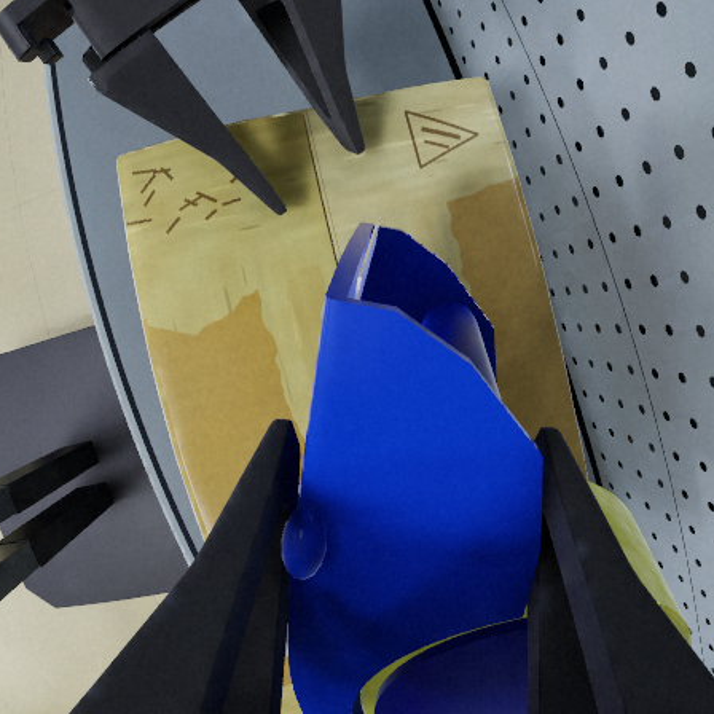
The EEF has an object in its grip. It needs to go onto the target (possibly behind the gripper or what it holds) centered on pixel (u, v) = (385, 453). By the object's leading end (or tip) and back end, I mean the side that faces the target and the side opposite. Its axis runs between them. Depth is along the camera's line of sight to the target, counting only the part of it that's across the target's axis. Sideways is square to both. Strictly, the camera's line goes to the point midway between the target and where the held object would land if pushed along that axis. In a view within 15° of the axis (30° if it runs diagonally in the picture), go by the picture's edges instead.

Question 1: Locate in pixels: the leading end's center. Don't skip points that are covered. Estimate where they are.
[399, 489]
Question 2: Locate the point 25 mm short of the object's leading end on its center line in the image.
[397, 548]
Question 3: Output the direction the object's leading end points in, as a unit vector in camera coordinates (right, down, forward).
[0.00, -0.24, 0.97]
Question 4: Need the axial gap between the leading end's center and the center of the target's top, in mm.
36.7
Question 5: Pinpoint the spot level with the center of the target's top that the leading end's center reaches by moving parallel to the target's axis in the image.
[385, 458]
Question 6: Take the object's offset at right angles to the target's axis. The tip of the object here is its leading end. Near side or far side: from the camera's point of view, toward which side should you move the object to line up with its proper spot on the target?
Near side
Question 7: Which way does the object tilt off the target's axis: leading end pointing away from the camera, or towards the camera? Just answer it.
Towards
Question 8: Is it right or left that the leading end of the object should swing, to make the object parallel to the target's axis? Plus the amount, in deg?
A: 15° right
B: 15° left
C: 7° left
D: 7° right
B
